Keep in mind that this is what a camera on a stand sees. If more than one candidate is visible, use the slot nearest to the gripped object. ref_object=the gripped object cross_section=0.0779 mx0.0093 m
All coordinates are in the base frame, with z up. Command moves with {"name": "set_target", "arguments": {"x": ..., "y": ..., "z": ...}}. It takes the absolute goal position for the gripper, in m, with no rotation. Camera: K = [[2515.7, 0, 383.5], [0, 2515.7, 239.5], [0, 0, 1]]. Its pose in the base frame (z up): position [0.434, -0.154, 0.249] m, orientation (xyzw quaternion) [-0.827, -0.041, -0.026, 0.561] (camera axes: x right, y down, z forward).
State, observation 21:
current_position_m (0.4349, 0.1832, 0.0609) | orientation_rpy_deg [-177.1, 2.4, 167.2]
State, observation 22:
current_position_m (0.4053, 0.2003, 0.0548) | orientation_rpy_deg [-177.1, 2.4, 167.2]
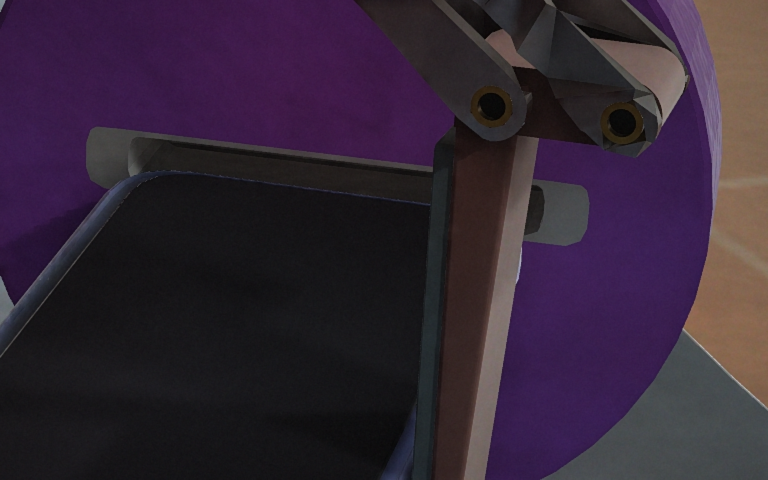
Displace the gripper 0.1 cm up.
{"name": "set_target", "arguments": {"x": 0.4053, "y": 0.2003, "z": 0.0558}}
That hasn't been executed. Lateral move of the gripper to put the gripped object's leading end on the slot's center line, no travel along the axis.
{"name": "set_target", "arguments": {"x": 0.4052, "y": 0.2003, "z": 0.0570}}
